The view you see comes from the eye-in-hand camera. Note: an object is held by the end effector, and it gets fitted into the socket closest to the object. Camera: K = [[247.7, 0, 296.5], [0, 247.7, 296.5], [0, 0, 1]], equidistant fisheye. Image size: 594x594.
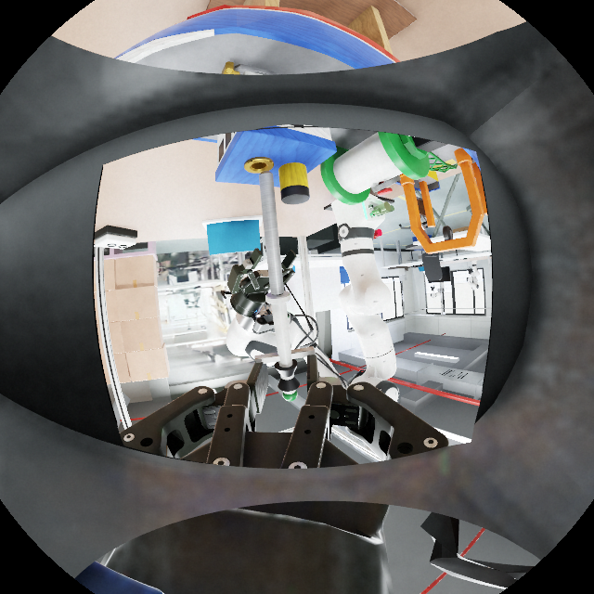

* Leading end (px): [265, 171]
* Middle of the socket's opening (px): [259, 166]
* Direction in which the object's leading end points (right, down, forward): [-0.08, -0.95, -0.30]
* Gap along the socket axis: 3 mm
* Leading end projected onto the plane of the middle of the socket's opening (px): [265, 166]
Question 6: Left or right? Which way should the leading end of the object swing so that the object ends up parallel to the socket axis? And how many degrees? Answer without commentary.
Right, 1°
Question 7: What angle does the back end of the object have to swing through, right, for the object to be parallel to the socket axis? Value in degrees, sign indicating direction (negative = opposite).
-1
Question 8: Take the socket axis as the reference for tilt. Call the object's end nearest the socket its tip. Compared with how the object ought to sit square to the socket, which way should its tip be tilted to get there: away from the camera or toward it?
Away from the camera
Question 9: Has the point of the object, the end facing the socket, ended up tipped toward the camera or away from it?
Toward the camera
